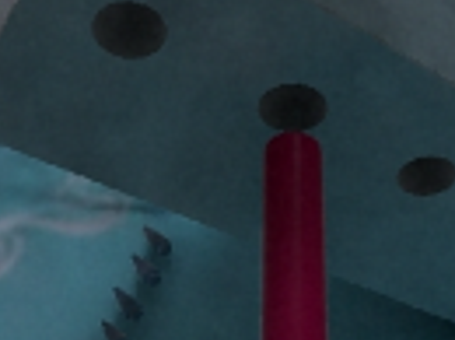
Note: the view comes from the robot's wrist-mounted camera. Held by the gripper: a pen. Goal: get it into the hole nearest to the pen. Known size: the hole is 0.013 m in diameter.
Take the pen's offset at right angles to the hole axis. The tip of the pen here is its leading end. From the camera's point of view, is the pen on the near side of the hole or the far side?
The near side.
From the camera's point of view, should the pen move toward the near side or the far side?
Toward the far side.
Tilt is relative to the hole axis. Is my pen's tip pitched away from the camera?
No.
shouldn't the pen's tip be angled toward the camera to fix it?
no
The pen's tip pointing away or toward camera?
toward
